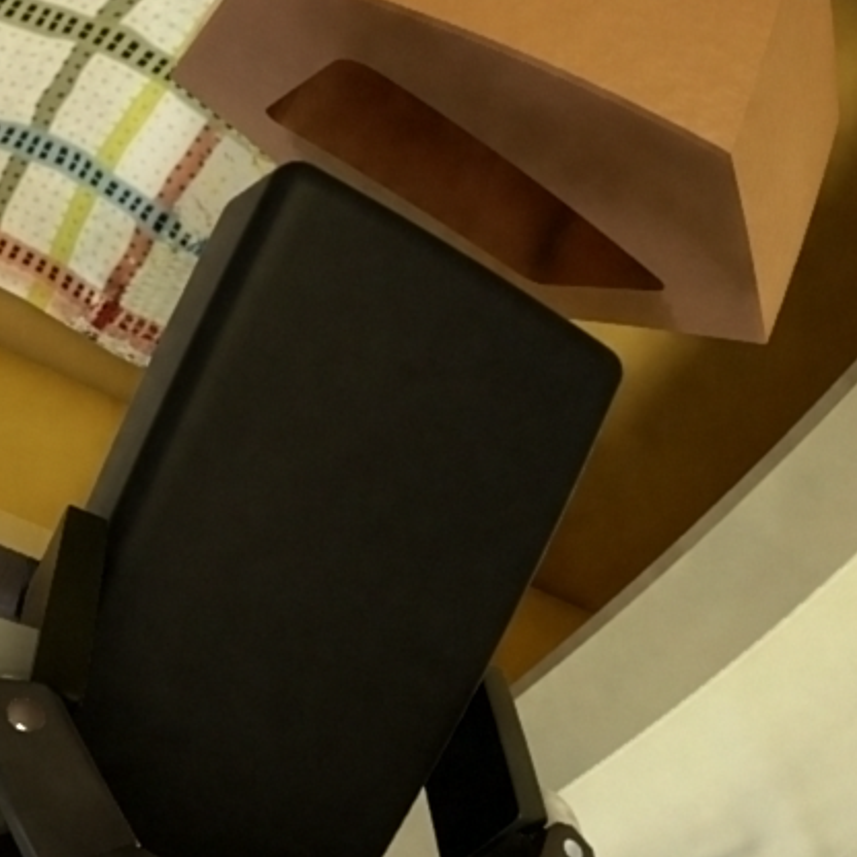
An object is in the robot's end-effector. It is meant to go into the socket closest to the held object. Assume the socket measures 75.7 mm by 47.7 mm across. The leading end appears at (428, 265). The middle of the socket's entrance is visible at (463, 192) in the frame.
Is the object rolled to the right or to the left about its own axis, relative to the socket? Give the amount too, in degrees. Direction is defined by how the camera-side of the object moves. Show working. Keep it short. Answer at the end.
Across its leading end, its midline runs from (263, 173) to (565, 350)
Matched to the socket, that would run from (266, 171) to (560, 349)
So it's rolled about 3° to the left
Answer: left, 3°
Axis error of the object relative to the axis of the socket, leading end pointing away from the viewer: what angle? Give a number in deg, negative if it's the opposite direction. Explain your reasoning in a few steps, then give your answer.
If it were straight, the object would be seen about 77° from end-on
It's seen about 76° from end-on
Its back end leans 77 - 76 = 1° toward the viewer, so its leading end points away from the viewer
Answer: 1
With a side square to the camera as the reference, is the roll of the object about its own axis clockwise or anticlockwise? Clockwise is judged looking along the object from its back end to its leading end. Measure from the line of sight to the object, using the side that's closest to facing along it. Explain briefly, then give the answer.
Across its leading end, its midline runs from (263, 173) to (565, 350)
Square to the camera, that would run from (258, 191) to (595, 348)
So it's rolled about 22° clockwise
Answer: clockwise
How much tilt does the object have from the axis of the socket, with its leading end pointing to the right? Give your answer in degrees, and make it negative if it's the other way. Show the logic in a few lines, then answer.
Leading end at (428, 265)
50 mm back along its center line: (317, 503)
If it were straight, that would be at (315, 502)
The difference has a component of 2.7 px to the right
At about 5.31 px/mm, that's 2.7 / 5.31 = 0.5 mm
Its back end leans asin(0.5 / 50) = 1° that way, so its leading end points to the left
Answer: -1
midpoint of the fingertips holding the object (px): (276, 601)
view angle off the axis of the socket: 71°
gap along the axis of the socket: 15.9 mm
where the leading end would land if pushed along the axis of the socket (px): (462, 195)
